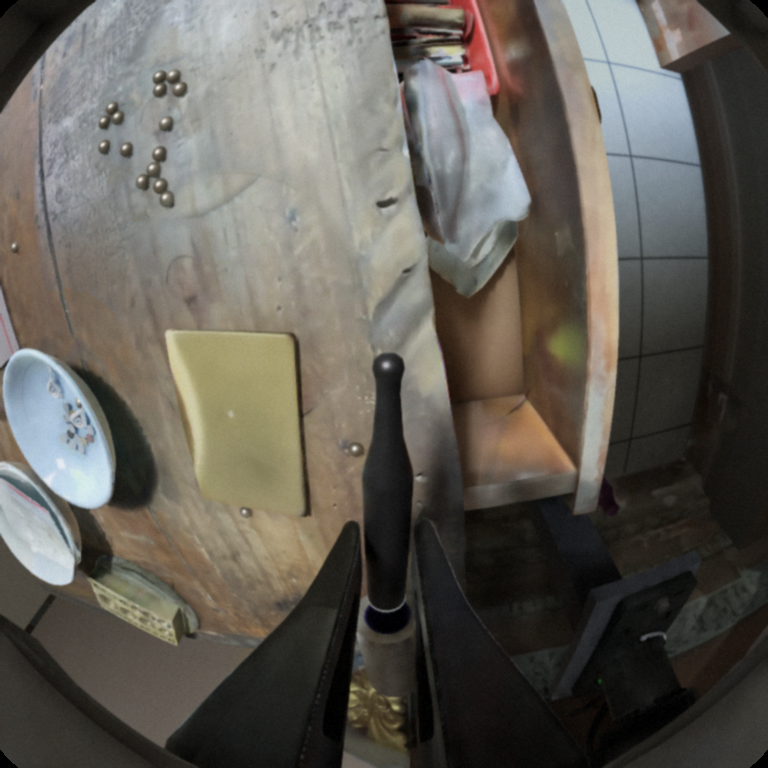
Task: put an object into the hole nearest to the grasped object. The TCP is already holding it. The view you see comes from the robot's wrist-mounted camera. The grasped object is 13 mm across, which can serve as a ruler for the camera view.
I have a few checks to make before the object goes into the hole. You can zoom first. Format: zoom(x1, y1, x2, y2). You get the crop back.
zoom(280, 480, 470, 670)
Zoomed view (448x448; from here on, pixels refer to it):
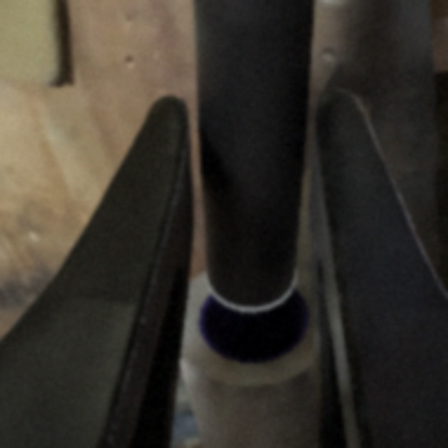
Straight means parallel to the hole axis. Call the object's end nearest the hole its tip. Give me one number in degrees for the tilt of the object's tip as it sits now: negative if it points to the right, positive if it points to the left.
+4°
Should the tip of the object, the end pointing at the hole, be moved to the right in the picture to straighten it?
Yes
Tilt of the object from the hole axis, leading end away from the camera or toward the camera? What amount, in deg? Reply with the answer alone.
3° away
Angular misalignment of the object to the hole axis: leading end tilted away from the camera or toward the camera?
Away
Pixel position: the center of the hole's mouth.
x=253, y=318
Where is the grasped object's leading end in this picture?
x=250, y=283
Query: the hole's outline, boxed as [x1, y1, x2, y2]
[203, 279, 303, 359]
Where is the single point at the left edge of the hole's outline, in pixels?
x=203, y=323
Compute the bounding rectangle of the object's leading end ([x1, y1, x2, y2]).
[209, 250, 292, 316]
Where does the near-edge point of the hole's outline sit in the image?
x=258, y=359
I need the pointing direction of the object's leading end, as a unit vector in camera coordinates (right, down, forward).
[0.00, 0.91, 0.42]
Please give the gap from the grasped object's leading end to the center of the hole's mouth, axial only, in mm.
11.3
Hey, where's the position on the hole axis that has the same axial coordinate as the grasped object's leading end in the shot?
x=249, y=280
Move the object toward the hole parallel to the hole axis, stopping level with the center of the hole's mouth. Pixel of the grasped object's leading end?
x=255, y=321
